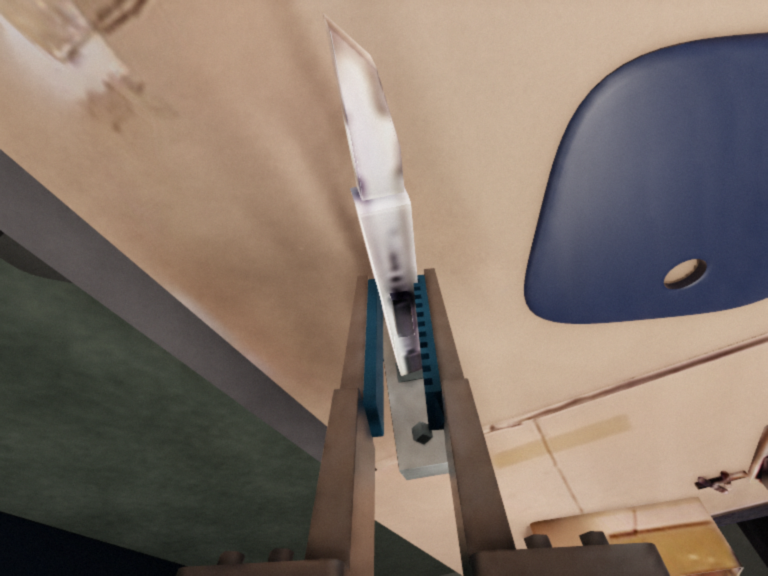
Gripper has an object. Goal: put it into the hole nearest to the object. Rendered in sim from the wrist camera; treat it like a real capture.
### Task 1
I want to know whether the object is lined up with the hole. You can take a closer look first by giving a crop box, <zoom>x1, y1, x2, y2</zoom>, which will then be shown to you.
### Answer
<zoom>350, 310, 450, 410</zoom>
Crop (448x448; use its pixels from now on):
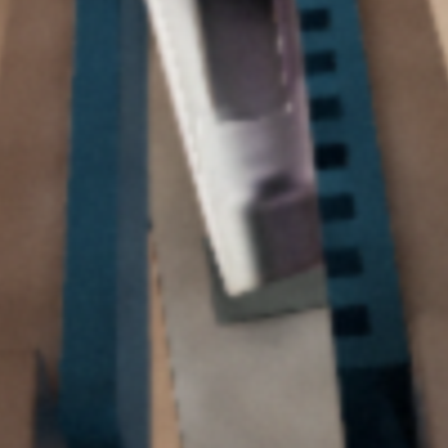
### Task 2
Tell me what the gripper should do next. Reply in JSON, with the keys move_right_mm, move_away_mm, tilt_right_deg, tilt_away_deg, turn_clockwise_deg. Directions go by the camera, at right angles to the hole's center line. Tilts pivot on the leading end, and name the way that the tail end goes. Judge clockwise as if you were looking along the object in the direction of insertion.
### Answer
{"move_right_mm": -0.6, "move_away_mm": -0.3, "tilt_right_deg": -1, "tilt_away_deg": 1, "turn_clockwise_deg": 9}
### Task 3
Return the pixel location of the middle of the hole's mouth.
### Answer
(273, 270)
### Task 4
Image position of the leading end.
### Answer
(273, 246)
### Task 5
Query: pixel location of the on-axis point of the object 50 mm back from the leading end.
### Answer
(244, 60)
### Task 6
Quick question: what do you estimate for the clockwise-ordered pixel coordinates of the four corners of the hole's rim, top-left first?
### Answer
(201, 237), (329, 215), (347, 304), (215, 327)
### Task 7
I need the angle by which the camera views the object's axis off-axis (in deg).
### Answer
19 deg
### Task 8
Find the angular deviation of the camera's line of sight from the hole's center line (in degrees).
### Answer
19 deg
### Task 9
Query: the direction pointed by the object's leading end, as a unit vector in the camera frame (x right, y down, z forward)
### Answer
[0.11, 0.50, 0.86]
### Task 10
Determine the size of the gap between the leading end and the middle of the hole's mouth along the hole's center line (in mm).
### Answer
6.8 mm
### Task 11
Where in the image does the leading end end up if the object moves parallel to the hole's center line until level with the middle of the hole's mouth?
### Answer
(277, 266)
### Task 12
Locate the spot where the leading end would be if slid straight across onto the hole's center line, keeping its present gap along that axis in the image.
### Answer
(269, 250)
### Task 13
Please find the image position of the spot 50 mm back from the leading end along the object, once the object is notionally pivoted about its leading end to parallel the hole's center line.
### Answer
(235, 54)
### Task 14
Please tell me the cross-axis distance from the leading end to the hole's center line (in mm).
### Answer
0.7 mm
